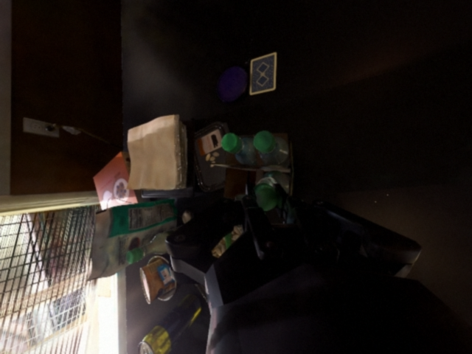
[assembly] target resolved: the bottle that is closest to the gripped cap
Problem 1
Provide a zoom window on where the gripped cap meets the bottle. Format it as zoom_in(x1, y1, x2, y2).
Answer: zoom_in(230, 140, 330, 240)
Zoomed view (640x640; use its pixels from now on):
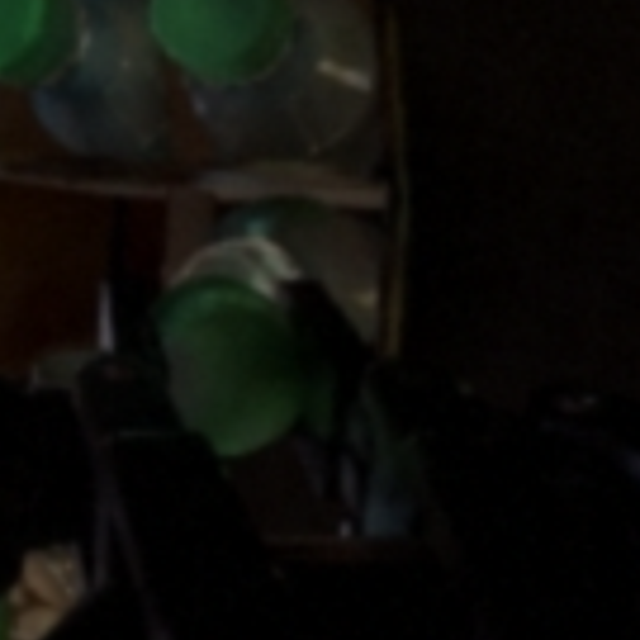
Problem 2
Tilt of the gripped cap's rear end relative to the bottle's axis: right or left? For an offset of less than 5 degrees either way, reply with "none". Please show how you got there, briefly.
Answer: Leading end at x=210, y=341
10 mm back along its center line: x=220, y=363
If it were straight, that would be at x=195, y=346
The difference has a component of 23.2 px right
At about 5.94 px/mm, that's 23.2 / 5.94 = 3.9 mm
Its rear end leans asin(3.9 / 10) = 23° that way, so its leading end points left
So: right
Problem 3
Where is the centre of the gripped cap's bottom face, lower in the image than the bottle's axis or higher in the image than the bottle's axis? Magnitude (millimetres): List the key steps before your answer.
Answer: Leading end at x=210, y=341, bottle at x=219, y=300
Gap along the axis ≈ 16.5 mm
Pushed straight on, it lands at x=232, y=335
Its miss has a component of 34.5 px toward the bottom of the picture
Scale that way ≈ 5.22 px/mm
Offset = 34.5 / 5.22 = 6.6 mm
So: lower, 6.6 mm
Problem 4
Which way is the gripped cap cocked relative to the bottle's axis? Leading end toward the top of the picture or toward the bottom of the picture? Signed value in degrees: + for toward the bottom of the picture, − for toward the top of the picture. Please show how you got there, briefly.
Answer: Leading end at x=210, y=341
10 mm back along its center line: x=220, y=363
If it were straight, that would be at x=195, y=346
The difference has a component of 16.4 px toward the bottom of the picture
At about 6.05 px/mm, that's 16.4 / 6.05 = 2.7 mm
Its rear end leans asin(2.7 / 10) = 16° that way, so its leading end points toward the top of the picture
So: -16
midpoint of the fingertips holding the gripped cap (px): x=206, y=329
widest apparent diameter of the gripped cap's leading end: 143 px
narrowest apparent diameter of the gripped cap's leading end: 131 px
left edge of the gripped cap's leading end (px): x=139, y=349
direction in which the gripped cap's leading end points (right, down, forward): [0.01, -0.25, 0.97]
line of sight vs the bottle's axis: 14 degrees
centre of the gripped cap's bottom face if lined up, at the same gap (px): x=197, y=303
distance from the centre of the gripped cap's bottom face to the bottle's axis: 7.0 mm
